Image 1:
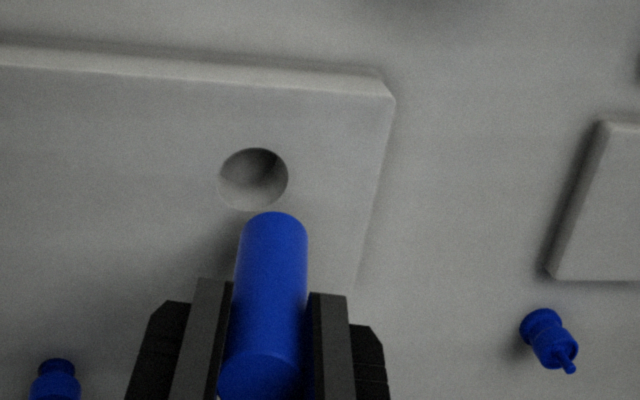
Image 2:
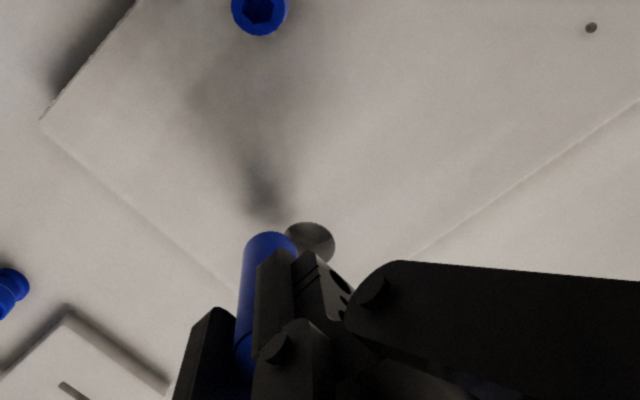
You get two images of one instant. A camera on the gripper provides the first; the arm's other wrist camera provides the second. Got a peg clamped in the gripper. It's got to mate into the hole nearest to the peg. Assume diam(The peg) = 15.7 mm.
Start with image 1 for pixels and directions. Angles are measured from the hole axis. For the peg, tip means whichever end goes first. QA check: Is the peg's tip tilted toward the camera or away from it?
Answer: The tip is tilted 5.3° away from the camera.
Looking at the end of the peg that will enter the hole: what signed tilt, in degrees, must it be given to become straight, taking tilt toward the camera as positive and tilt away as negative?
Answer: 5.3°
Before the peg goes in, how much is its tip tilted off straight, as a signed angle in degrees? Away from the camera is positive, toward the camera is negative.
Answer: +5.3°
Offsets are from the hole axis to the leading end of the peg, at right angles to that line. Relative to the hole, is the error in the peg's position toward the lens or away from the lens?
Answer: Away from the lens
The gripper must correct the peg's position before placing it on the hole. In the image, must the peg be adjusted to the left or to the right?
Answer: To the left
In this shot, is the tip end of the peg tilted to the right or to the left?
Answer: It's tilted to the right.
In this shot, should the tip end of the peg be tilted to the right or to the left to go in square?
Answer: It should be tilted to the left.
